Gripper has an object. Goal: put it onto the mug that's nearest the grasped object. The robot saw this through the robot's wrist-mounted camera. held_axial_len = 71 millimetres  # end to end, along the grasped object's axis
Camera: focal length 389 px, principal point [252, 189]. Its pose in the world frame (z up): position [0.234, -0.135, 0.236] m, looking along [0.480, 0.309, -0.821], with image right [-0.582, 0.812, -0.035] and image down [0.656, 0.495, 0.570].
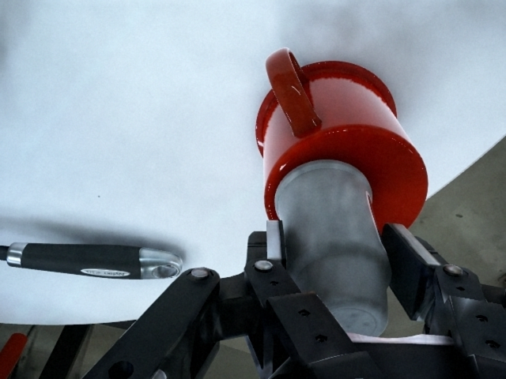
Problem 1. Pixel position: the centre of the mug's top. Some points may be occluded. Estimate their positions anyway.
[344, 202]
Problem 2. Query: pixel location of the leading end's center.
[322, 198]
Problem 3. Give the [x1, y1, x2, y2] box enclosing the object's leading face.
[274, 158, 370, 233]
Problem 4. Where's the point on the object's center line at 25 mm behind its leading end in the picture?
[328, 233]
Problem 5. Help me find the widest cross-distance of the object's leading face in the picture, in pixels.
96
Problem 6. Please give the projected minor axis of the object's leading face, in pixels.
75
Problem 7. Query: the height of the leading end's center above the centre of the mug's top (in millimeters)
1
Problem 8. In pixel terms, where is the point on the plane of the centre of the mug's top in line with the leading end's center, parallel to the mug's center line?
[322, 196]
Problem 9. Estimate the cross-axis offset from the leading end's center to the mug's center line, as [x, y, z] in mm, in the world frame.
[-4.1, 10.8, 0.0]
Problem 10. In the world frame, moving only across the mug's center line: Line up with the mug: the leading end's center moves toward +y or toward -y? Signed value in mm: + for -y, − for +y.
-11
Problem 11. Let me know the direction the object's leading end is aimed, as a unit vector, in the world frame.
[-0.01, -0.01, -1.00]
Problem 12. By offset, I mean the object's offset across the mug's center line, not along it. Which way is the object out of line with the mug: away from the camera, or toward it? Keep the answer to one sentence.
It is out of line toward the camera.
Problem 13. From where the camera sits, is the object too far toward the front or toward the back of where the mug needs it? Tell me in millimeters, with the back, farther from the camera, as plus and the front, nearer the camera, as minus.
-6 mm
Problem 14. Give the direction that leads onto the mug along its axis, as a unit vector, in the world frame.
[0.00, 0.00, -1.00]
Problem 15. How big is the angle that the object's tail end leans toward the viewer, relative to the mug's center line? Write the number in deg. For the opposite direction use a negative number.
-0.8
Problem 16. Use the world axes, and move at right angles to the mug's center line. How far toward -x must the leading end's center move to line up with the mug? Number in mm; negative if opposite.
4
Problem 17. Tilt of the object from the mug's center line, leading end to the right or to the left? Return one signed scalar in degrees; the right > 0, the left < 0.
0.2
